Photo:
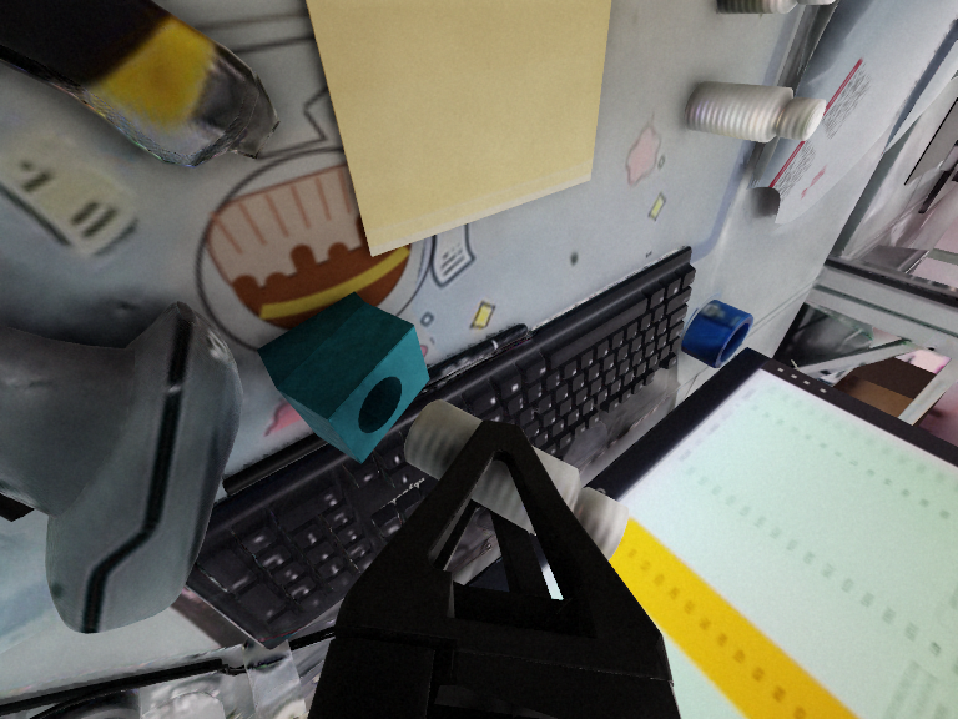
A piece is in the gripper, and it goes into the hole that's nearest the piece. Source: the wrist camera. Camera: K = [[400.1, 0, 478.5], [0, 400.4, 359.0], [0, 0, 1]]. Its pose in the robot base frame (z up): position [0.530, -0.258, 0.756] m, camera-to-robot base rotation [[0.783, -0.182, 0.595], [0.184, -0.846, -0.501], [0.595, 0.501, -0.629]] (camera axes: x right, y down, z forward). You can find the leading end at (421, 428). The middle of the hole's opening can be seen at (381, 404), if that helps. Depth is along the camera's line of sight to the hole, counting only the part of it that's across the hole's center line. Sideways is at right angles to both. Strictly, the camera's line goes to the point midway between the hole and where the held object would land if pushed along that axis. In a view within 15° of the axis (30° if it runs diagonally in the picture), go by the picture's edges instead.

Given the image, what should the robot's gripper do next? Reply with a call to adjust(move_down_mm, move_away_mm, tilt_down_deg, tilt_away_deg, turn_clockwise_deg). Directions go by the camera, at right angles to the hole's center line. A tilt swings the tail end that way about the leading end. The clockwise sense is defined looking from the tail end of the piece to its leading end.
adjust(-0.3, 12.2, 1, -6, 0)
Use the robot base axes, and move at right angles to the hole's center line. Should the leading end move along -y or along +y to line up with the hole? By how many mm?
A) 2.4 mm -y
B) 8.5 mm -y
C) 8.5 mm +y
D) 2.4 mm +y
B
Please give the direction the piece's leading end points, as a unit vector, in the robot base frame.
[-0.46, 0.06, -0.88]
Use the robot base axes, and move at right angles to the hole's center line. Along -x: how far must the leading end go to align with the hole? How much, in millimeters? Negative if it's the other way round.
-8.1
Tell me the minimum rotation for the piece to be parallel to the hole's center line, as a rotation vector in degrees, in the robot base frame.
[-3, -5, 1]
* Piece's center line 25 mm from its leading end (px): (477, 458)
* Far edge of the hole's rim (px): (394, 412)
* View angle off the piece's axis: 73°
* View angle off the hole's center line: 60°
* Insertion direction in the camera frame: [-0.85, -0.39, 0.35]
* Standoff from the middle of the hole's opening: 27.5 mm
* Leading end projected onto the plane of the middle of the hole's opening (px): (368, 398)
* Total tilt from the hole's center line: 6°
